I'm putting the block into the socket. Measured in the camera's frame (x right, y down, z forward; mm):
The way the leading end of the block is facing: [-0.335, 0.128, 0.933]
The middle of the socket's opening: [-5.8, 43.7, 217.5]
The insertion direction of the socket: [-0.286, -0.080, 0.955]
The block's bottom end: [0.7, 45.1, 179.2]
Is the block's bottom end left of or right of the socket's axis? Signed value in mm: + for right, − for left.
-4.7
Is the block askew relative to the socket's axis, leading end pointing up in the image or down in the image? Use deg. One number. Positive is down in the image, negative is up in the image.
+12
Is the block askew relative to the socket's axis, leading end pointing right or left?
left
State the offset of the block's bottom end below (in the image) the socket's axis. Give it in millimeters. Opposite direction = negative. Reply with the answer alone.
-1.8
